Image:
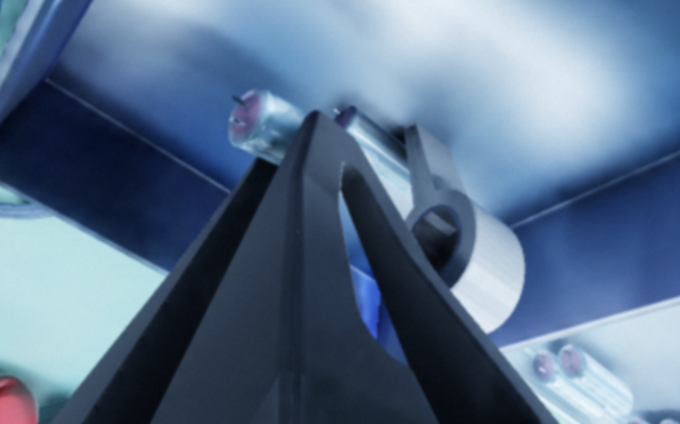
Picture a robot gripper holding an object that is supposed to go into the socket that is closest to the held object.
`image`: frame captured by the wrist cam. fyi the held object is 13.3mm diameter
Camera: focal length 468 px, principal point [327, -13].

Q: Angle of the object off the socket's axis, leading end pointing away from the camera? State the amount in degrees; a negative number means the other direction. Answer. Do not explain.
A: +18

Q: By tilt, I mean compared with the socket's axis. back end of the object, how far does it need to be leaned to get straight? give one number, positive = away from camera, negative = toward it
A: +18°

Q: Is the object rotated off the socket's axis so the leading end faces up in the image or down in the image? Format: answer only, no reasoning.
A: Up

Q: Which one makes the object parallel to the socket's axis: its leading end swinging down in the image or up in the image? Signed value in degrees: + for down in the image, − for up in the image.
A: +6

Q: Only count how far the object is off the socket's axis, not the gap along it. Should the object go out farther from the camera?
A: No
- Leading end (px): [361, 174]
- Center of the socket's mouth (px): [432, 241]
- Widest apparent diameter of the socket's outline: 68 px
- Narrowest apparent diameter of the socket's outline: 44 px
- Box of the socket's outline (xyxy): [409, 210, 457, 275]
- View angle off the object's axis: 43 degrees
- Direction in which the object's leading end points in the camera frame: [0.66, 0.53, 0.53]
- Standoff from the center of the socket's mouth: 23.7 mm
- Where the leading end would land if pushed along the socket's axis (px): [424, 219]
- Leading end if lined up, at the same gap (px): [365, 194]
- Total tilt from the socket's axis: 18 degrees
